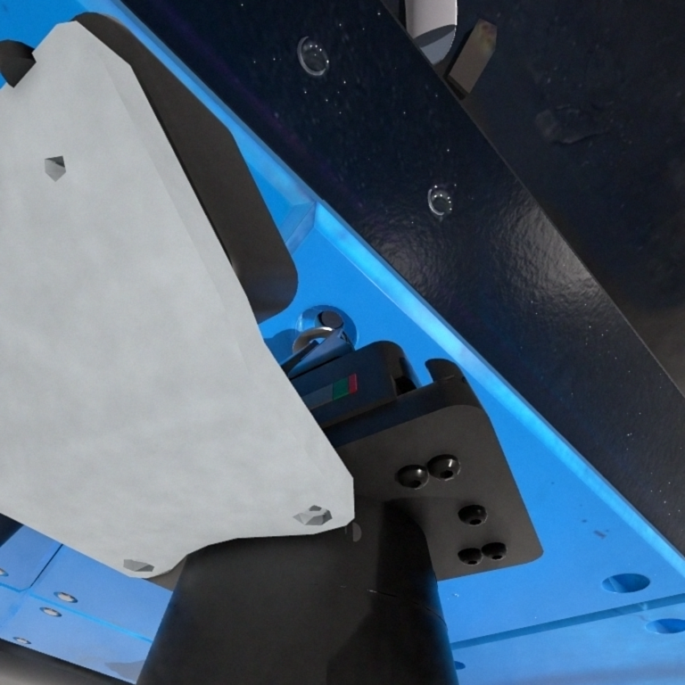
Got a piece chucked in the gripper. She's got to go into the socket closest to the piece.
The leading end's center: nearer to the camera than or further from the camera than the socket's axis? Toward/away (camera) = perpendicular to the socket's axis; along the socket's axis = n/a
Nearer
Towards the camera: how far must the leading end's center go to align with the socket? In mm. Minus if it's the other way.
-2.0
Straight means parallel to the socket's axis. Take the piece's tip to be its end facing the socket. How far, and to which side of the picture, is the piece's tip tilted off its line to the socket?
17° to the left
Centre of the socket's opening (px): (325, 334)
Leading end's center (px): (319, 348)
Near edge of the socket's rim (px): (335, 307)
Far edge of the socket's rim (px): (316, 359)
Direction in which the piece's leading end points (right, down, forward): [-0.17, -0.55, 0.81]
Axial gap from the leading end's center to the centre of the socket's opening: 21.8 mm
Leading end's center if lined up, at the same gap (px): (319, 351)
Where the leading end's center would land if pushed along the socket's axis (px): (325, 331)
